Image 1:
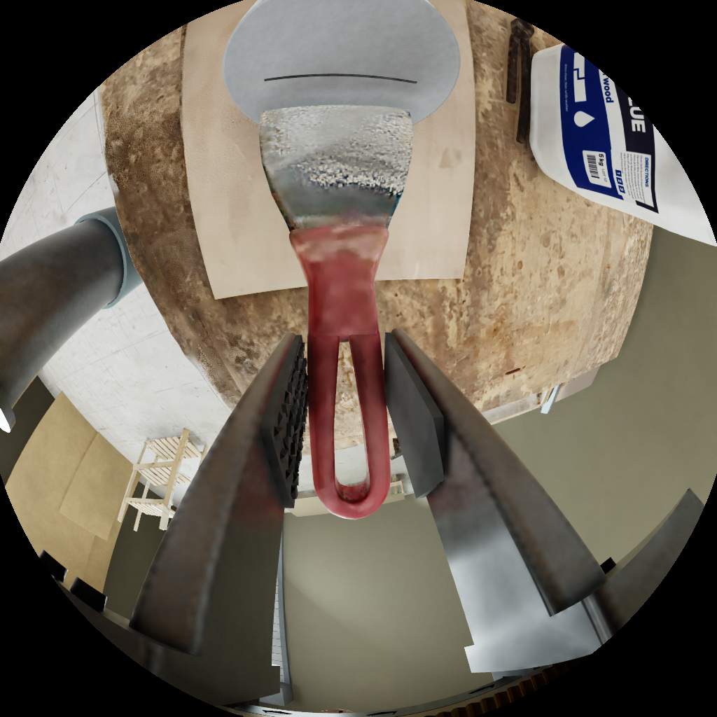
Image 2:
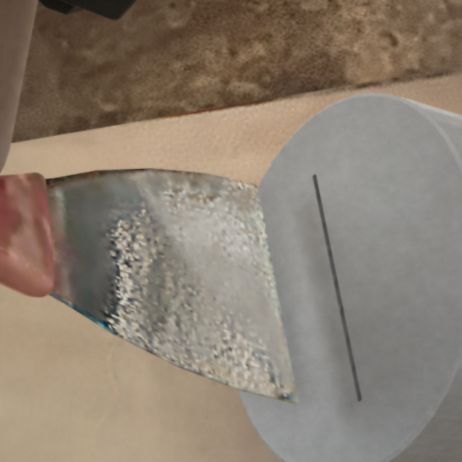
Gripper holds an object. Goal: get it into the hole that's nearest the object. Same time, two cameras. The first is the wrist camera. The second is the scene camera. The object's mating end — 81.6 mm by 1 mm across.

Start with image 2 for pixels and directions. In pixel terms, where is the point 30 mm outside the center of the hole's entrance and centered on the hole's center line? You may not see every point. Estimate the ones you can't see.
[261, 269]
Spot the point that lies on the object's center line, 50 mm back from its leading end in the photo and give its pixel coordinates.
[150, 259]
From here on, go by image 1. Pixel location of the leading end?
[336, 105]
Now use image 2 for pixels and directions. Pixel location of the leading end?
[275, 288]
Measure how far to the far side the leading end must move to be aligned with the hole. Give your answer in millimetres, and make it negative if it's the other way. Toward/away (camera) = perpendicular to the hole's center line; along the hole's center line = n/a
-13.2
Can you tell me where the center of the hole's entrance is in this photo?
[335, 282]
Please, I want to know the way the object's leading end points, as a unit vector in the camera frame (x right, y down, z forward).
[0.78, 0.20, 0.59]
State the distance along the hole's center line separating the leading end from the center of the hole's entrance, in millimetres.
13.8 mm
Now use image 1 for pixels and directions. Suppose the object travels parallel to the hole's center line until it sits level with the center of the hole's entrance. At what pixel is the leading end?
[335, 92]
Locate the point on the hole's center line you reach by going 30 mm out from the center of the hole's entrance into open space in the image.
[343, 103]
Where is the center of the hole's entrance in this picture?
[341, 75]
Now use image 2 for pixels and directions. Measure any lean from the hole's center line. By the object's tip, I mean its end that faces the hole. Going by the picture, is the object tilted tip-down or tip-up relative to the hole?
tip-down
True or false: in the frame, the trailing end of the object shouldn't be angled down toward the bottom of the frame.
False
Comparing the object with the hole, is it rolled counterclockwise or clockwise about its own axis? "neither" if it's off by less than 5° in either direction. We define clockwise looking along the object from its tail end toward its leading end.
neither
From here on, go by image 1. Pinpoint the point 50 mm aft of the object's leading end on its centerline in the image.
[337, 163]
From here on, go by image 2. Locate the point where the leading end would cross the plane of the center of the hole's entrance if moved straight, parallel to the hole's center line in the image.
[308, 294]
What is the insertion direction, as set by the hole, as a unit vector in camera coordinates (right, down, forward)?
[0.82, 0.16, 0.54]
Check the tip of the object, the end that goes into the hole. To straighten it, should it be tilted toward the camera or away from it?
Toward the camera
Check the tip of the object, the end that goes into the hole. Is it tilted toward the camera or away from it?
Away from it
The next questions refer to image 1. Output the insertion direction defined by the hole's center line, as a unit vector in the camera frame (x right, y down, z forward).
[-0.05, -1.00, -0.07]
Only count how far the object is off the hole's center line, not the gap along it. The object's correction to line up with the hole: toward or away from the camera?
Toward
